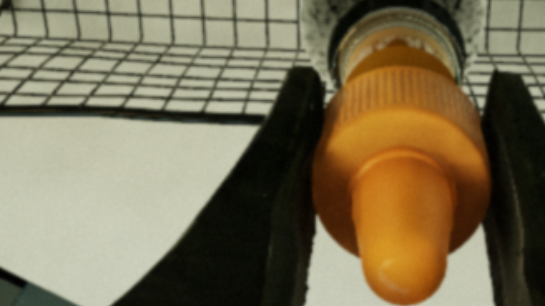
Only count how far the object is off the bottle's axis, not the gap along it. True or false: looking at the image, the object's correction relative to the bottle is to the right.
True
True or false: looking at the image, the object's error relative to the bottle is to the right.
False
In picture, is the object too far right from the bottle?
No
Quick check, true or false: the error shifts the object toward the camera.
True
